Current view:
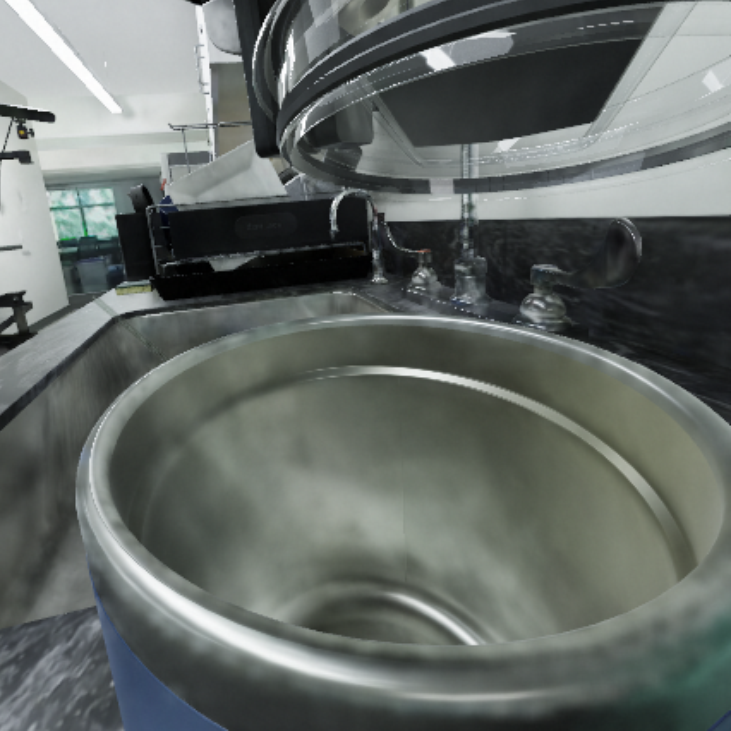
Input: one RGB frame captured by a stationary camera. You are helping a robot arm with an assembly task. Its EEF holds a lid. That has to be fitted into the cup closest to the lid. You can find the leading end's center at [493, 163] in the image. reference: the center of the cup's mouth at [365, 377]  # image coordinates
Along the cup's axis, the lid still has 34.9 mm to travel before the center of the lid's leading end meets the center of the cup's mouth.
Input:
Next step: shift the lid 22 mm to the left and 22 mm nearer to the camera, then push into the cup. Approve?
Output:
Not yet. Swing the lid's tail end 3° to the left and 10° nearer to the camera, pivoting on its leading end. Then make that move, and guide it straight in.

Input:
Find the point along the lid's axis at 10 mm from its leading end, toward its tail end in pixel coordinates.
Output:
[495, 109]

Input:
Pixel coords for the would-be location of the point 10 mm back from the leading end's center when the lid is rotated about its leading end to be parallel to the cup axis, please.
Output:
[493, 106]

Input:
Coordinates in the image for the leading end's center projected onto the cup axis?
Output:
[354, 168]

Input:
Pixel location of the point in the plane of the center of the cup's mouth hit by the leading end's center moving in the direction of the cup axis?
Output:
[490, 340]

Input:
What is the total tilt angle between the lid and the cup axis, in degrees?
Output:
10
